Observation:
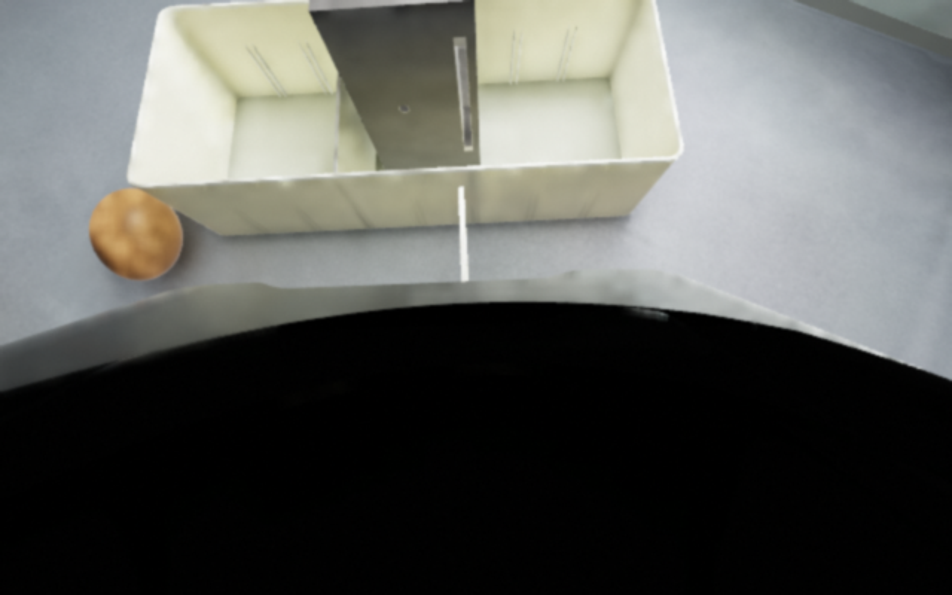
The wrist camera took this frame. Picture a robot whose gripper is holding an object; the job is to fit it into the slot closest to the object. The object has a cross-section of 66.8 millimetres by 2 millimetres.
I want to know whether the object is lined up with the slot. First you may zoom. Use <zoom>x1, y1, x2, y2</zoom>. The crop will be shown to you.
<zoom>250, 0, 670, 420</zoom>
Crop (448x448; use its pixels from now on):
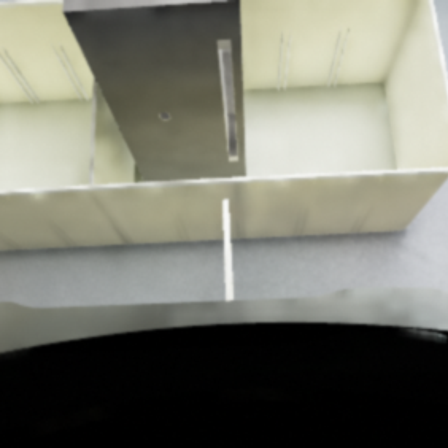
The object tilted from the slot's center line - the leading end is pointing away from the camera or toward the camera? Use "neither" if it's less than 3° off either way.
away
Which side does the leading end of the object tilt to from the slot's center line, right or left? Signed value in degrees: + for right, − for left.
0
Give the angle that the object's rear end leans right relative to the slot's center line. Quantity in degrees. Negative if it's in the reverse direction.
0
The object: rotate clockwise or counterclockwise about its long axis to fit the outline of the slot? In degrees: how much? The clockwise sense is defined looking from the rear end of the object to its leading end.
counterclockwise, 2°
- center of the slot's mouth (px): (229, 112)
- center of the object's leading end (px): (228, 244)
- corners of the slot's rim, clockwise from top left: (218, 49), (230, 48), (237, 156), (229, 156)
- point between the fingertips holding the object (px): (228, 351)
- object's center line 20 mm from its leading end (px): (229, 284)
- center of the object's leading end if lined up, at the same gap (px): (235, 243)
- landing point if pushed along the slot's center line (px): (223, 113)
